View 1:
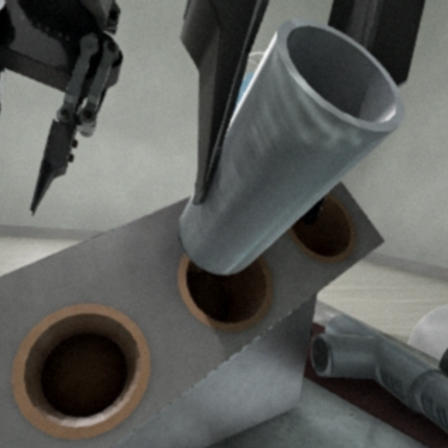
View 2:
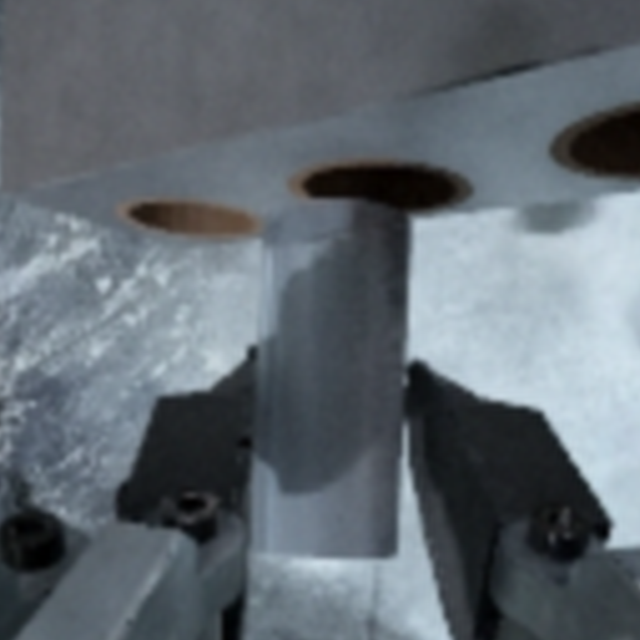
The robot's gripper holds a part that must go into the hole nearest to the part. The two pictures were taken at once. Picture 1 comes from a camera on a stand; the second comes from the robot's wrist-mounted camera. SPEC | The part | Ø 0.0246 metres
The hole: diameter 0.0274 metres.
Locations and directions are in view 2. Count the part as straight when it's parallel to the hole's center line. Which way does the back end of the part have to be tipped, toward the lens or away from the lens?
Away from the lens
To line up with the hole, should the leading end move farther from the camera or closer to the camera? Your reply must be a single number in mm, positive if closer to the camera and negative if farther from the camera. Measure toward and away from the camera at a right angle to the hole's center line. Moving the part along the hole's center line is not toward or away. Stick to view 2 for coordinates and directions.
-10.0
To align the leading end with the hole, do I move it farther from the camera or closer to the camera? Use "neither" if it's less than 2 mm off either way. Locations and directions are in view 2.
farther
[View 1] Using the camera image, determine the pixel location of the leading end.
(217, 236)
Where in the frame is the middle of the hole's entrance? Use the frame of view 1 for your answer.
(227, 280)
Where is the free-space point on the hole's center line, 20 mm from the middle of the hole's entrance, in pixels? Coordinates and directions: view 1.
(256, 257)
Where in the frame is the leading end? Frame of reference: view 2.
(337, 226)
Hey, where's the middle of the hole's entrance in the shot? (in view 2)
(379, 190)
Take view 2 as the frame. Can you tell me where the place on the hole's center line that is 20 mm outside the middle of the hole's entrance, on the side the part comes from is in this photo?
(370, 306)
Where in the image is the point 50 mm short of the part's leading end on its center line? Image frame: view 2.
(323, 531)
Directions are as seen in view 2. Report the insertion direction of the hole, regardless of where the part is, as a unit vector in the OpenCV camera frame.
[0.06, -0.99, -0.08]
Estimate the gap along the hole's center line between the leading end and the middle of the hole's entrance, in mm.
8.9 mm
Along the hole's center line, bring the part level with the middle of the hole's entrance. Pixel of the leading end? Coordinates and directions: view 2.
(340, 170)
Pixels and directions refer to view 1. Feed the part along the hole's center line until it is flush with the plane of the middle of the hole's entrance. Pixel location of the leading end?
(207, 248)
